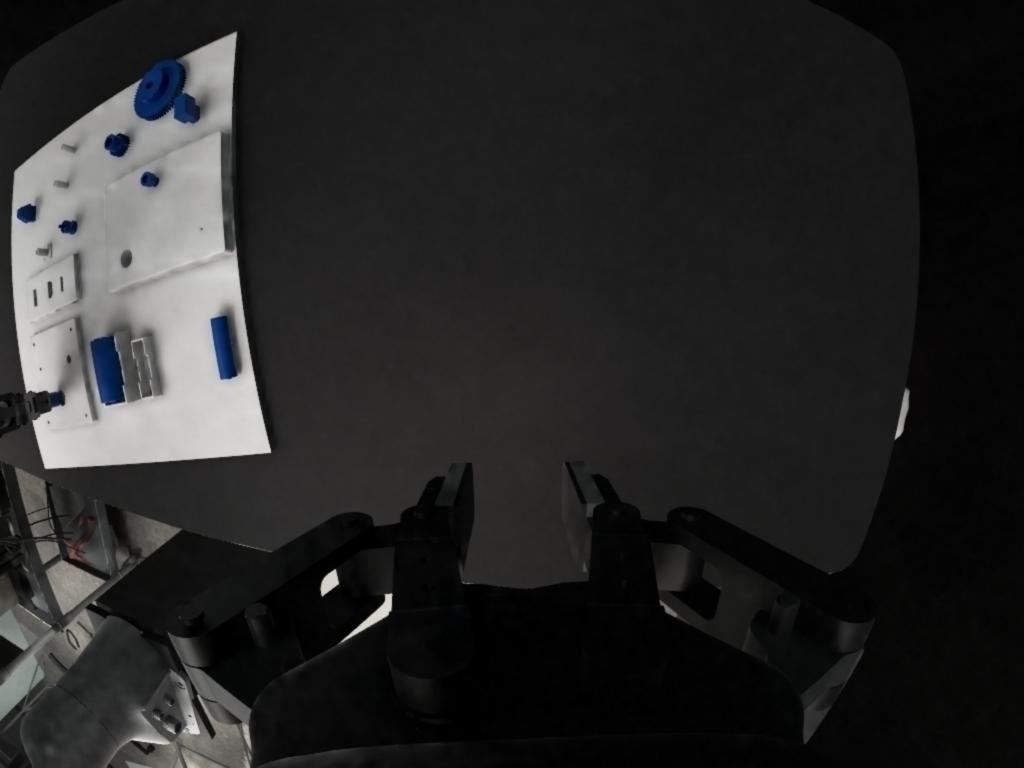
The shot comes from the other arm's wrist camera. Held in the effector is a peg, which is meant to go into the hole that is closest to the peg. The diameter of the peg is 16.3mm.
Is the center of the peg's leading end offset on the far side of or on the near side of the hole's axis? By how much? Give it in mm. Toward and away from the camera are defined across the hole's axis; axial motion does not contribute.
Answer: Can't tell exactly from this view: probably between 5.0 mm to the far side and 15.0 mm to the far side. I'd look again from closer, or from another side.

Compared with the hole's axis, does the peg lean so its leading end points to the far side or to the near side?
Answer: far side

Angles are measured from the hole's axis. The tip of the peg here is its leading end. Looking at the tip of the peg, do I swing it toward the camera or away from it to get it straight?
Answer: Toward

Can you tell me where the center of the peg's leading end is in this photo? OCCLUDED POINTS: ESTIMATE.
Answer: (56, 399)

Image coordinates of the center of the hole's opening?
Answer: (61, 398)

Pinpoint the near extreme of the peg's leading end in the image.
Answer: (61, 397)

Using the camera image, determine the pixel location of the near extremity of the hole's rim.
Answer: (64, 397)

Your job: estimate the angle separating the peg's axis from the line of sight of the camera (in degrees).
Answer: 42.8

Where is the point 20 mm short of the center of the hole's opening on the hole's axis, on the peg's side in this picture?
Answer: (48, 401)

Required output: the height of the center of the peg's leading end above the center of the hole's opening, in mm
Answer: 2.9

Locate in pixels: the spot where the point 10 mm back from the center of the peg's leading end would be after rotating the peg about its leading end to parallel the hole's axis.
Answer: (50, 400)

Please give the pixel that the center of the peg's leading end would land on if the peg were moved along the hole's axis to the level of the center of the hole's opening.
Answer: (58, 398)
